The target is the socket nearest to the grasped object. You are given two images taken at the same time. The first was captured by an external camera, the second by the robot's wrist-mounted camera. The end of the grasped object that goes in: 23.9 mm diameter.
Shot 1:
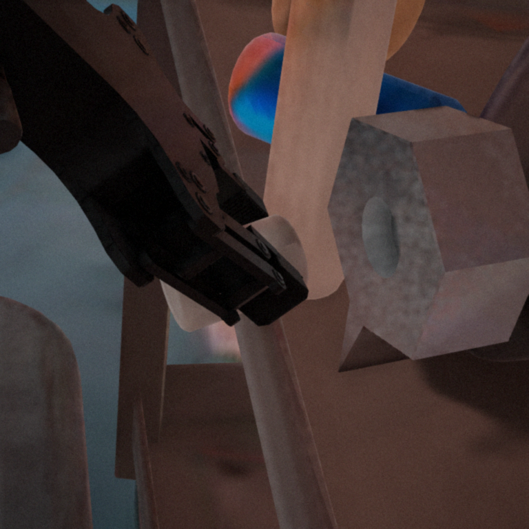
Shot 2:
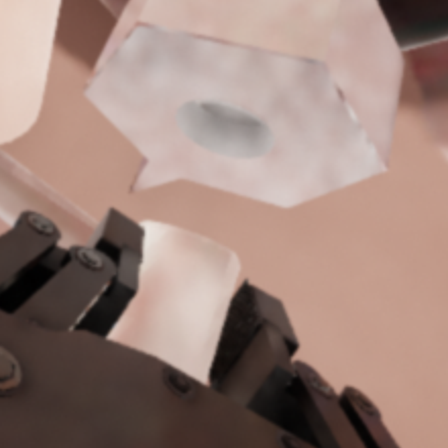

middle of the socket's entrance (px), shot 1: [380, 237]
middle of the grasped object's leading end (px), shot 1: [292, 251]
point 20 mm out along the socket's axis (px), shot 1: [320, 247]
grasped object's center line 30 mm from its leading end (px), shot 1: [198, 284]
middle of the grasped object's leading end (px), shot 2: [189, 240]
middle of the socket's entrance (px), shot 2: [223, 130]
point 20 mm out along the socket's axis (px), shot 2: [199, 202]
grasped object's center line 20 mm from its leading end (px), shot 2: [157, 333]
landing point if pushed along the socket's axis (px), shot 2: [225, 130]
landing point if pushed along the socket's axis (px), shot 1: [381, 237]
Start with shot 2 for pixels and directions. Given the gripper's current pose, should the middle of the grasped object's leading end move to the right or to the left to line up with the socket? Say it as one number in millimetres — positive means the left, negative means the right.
0
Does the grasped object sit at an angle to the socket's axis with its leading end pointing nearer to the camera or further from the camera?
nearer
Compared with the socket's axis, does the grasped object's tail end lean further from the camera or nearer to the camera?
further
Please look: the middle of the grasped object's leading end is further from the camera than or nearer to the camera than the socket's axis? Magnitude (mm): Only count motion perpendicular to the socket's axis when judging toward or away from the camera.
0 mm
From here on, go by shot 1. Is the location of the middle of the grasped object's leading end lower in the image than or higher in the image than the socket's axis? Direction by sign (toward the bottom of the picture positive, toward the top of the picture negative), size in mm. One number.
0
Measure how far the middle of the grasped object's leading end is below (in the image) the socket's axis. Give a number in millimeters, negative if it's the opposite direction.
0
